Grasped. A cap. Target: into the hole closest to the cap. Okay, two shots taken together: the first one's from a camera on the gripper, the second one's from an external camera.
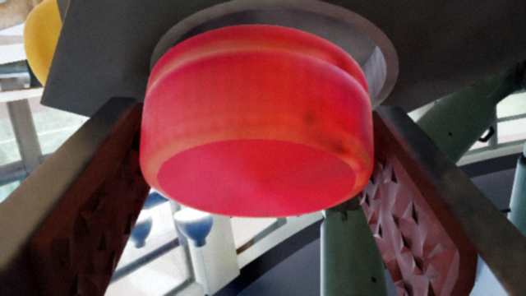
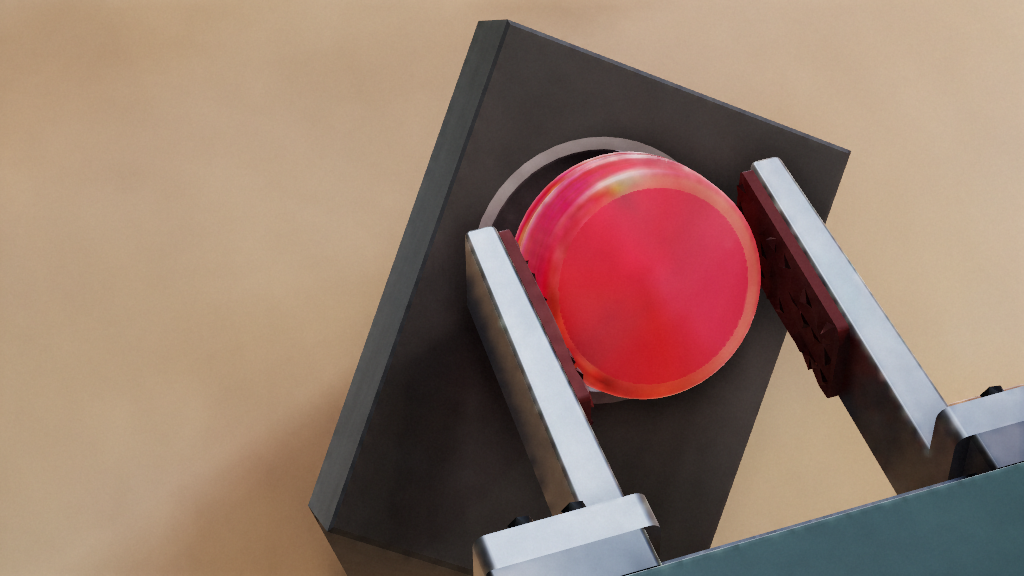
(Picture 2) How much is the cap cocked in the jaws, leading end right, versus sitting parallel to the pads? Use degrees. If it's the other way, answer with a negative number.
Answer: 0
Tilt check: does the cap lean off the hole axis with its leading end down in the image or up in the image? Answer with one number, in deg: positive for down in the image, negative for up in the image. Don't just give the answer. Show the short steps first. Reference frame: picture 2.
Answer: Leading end at (622, 268)
10 mm back along its center line: (640, 279)
If it were straight, that would be at (639, 274)
The difference has a component of 4.0 px down in the image
At about 5.91 px/mm, that's 4.0 / 5.91 = 0.7 mm
Its tail end leans asin(0.7 / 10) = 4° that way, so its leading end points up in the image
=> -4
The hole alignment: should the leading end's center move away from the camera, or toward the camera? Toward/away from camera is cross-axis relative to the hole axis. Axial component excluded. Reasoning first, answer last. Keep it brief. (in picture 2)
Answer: Picture 2: leading end at (622, 268), hole at (601, 271)
Picture 1: leading end at (258, 103), hole at (273, 88)
Let g be the gap along the axis, d the offset away from picture 2's camera, and s the offset downward in picture 2
s ≈ -1.6 mm
In picture 2 it looks 3.4 mm out along the axis: 0.3 g + 0.95 d + 0.01 s = 3.4
In picture 1 it looks 3.0 mm out along the axis: 0.84 g - 0.32 d - 0.44 s = 3.0
Solving: g = 3.7 mm, d = 2.4 mm
=> Toward
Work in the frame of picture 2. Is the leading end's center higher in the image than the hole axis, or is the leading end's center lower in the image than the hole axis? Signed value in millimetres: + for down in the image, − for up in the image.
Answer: -1.6
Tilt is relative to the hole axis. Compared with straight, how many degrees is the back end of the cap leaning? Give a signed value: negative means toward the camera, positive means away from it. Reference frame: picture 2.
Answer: +2°
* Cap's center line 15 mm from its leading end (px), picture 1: (256, 175)
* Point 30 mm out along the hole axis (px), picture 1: (273, 242)
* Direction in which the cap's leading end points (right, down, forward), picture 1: [0.01, -0.88, 0.47]
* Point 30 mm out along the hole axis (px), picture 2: (653, 289)
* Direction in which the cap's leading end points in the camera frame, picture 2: [-0.26, -0.18, 0.95]
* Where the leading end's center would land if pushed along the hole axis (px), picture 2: (616, 266)
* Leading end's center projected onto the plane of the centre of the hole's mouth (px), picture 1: (258, 87)
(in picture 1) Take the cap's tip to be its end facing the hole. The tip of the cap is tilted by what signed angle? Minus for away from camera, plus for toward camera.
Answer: -5°
